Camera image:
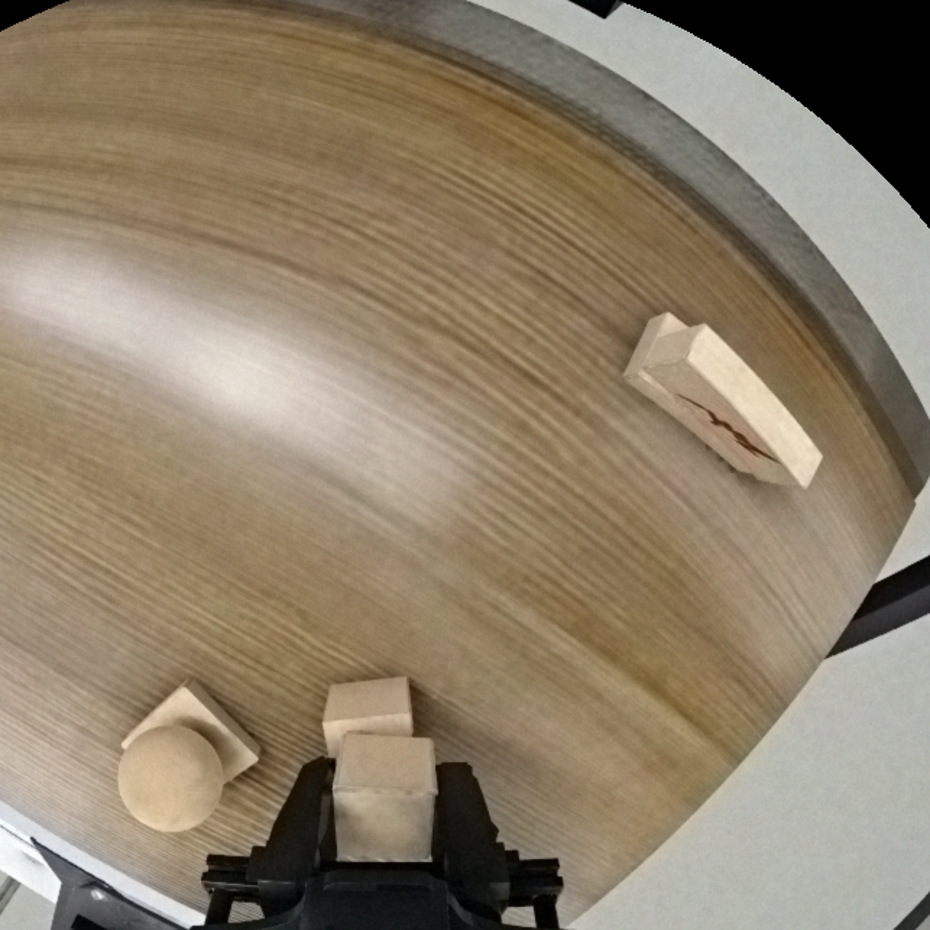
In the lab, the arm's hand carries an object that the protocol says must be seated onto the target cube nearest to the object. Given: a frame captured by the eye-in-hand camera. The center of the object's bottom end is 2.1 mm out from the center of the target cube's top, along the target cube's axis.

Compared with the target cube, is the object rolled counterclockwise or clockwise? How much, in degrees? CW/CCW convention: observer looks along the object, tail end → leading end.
Clockwise, 11°
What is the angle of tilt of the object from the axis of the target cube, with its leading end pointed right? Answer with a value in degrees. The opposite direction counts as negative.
1
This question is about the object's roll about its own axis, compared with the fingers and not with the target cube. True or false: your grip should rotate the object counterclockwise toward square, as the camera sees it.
True
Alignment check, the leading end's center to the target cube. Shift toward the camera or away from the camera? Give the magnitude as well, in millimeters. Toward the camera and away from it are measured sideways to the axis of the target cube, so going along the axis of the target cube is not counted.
Toward, 6.2 mm
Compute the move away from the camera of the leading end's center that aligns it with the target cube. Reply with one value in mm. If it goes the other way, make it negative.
-6.2
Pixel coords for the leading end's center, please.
(386, 771)
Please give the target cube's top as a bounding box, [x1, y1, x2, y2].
[320, 712, 418, 790]
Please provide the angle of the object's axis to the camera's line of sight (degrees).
37°
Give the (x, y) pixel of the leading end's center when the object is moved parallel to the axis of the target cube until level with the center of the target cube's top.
(386, 768)
